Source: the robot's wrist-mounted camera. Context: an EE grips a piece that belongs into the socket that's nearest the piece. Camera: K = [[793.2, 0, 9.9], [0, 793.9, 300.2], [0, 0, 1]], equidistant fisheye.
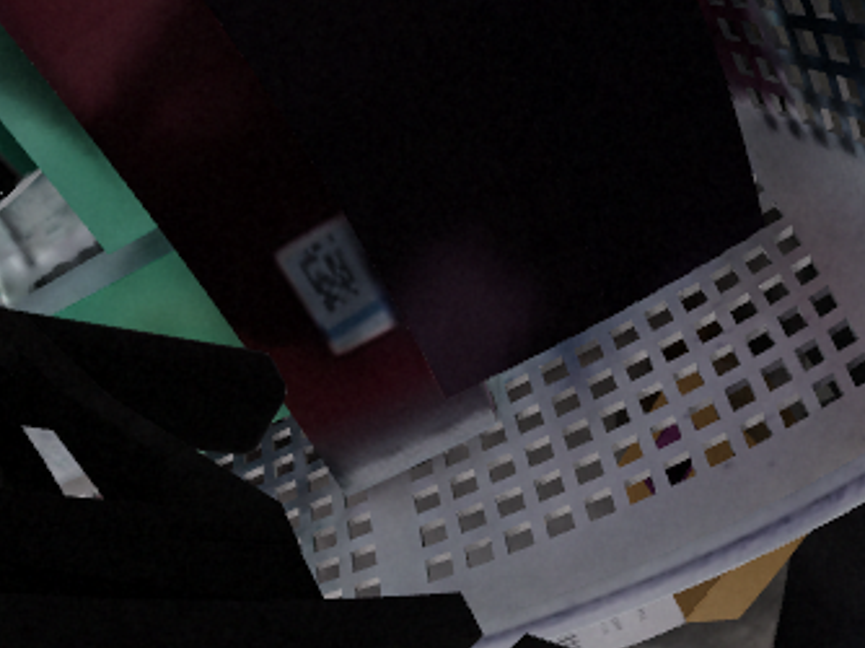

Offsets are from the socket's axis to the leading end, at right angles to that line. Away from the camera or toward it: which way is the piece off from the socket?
toward
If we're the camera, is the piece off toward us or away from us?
toward us
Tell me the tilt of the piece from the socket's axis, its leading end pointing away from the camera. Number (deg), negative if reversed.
+15
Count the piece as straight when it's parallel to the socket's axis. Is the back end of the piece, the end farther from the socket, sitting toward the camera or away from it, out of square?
Toward the camera
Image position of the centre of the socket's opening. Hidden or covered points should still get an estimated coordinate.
(671, 457)
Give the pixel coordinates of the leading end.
(266, 405)
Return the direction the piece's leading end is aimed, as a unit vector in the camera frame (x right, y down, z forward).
[0.96, 0.17, 0.23]
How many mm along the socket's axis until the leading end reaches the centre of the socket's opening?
154 mm
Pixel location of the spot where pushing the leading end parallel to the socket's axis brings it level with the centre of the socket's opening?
(696, 460)
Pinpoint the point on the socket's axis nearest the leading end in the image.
(252, 403)
